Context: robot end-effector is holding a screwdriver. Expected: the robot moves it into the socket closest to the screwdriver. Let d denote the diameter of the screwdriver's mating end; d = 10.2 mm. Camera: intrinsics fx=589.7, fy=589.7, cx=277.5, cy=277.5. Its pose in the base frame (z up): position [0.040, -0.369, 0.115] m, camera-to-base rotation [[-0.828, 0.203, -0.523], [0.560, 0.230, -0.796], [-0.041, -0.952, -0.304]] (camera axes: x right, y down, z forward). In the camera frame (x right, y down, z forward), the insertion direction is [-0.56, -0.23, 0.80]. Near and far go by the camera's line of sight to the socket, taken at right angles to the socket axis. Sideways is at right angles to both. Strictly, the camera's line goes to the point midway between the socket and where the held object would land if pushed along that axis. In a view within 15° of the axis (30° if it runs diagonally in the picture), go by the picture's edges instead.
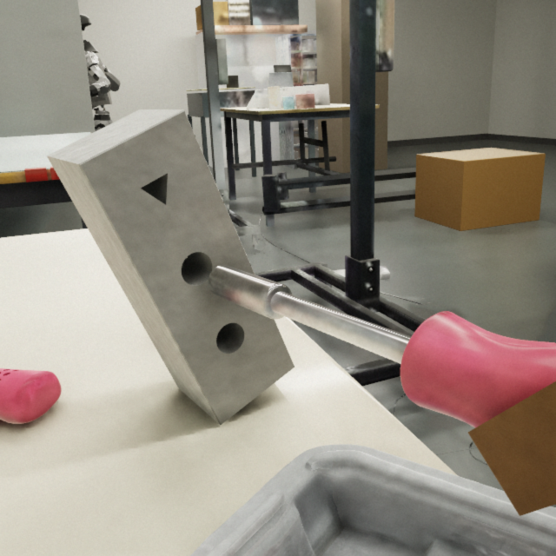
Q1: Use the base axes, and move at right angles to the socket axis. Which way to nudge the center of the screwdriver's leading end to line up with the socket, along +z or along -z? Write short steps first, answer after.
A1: Move toward the bottom of the picture ≈ 0.1 mm, along [0.57, 0.00, -0.82]
Move to the far side ≈ -4.9 mm, along [-0.82, 0.00, -0.57]
z: 0.1 × -0.82 + -4.9 × -0.57 = 2.7 mm
Answer: +z

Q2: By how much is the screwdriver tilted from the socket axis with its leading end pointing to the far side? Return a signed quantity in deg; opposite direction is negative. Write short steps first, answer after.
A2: If it were straight, the screwdriver would be seen about 32° from end-on
It's seen about 31° from end-on
Its back end leans 32 - 31 = 1° to the near side, so its leading end points to the far side
Answer: +1

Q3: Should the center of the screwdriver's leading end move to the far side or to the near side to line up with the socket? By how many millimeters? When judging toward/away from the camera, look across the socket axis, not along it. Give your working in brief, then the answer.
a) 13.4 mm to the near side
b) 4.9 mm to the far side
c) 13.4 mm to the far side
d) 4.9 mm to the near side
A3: Leading end at (221, 280), socket at (197, 268)
Gap along the axis ≈ 8.7 mm
Pushed straight in, it lands at (208, 274)
Its miss has a component of 12.9 px to the far side
Scale that way ≈ 2.63 px/mm
Offset = 12.9 / 2.63 = 4.9 mm
Answer: d

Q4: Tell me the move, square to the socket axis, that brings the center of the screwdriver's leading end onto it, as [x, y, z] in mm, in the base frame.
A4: [4.1, 0.0, 2.7]

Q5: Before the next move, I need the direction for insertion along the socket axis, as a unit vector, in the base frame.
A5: [0.00, -1.00, 0.00]

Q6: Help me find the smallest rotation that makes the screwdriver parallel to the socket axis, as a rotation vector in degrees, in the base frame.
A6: [-3, 0, 0]

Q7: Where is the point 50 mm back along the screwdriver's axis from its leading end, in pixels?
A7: (315, 316)

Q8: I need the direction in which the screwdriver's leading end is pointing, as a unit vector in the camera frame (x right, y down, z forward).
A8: [-0.55, -0.18, 0.81]

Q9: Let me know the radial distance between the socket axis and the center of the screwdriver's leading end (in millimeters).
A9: 4.9 mm
